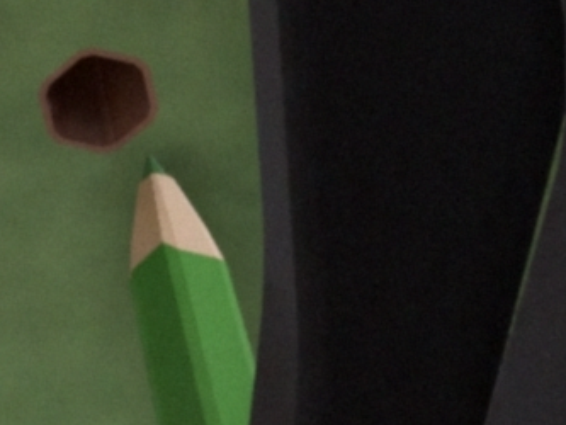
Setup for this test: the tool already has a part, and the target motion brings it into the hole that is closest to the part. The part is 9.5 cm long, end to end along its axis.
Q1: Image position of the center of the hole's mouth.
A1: (98, 101)

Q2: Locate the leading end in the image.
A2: (149, 157)

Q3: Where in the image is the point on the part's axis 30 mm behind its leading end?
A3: (199, 367)

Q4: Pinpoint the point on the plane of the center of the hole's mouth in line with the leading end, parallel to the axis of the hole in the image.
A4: (146, 146)

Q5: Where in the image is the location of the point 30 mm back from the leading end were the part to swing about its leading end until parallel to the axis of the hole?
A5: (200, 374)

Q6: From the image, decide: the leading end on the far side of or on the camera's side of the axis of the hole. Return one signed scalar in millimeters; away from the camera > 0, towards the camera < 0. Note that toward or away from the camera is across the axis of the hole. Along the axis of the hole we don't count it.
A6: 5

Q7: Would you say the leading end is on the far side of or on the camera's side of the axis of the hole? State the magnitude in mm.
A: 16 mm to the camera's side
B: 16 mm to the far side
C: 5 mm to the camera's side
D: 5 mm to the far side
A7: D

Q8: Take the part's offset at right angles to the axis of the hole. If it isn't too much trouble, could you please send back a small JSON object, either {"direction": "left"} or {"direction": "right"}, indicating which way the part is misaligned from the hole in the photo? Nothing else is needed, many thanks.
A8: {"direction": "right"}

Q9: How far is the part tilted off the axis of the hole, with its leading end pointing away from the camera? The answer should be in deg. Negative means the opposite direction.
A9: 1.2
